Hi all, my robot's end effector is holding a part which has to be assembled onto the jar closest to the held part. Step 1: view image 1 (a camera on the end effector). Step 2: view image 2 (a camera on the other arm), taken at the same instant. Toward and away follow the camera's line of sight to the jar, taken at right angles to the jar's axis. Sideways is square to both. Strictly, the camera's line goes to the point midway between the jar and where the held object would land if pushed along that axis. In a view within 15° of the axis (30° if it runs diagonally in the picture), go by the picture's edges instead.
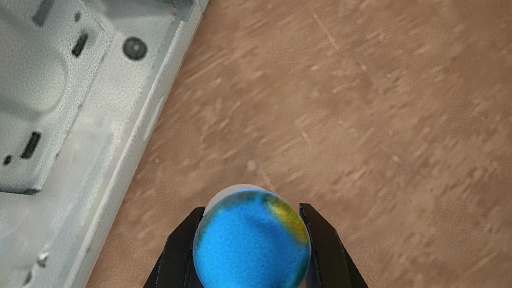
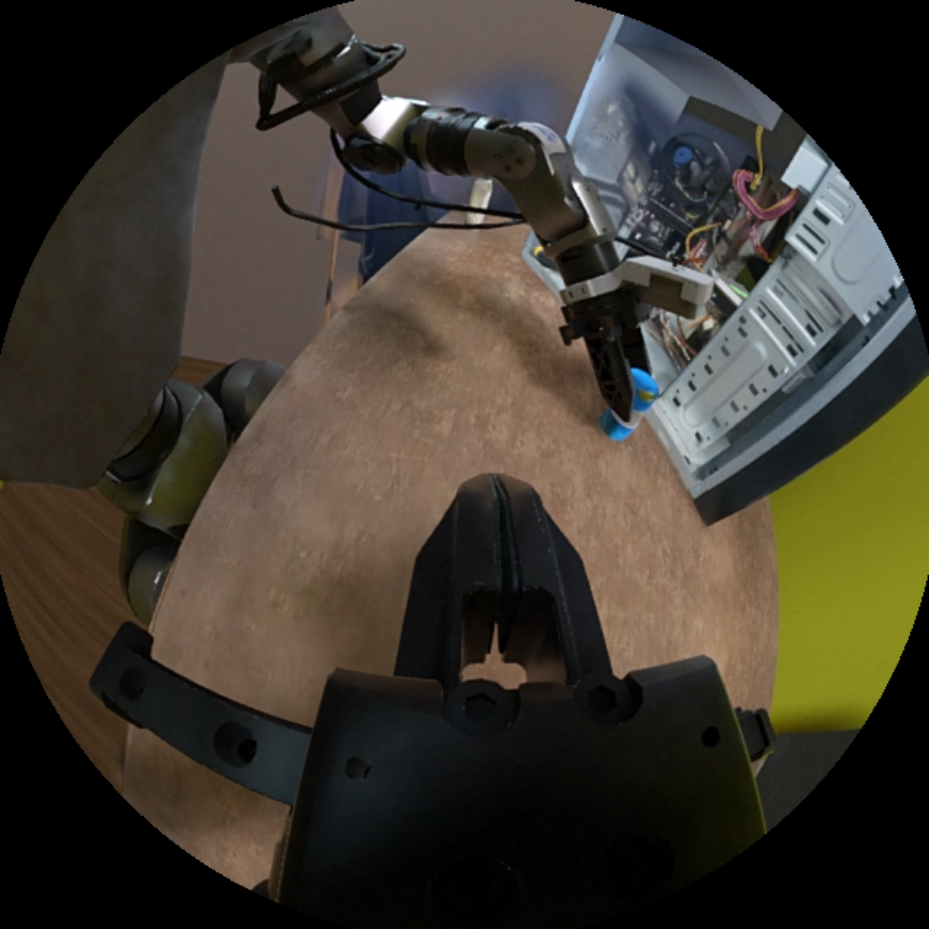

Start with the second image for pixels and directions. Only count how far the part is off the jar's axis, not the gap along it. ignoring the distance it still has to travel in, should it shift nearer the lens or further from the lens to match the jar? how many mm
further from the lens, 3.8 mm
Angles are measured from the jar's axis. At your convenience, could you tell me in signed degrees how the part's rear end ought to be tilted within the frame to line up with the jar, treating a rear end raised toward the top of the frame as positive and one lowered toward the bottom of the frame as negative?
-6.7°
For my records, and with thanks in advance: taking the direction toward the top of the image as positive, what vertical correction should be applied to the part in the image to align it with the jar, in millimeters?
-4.3 mm
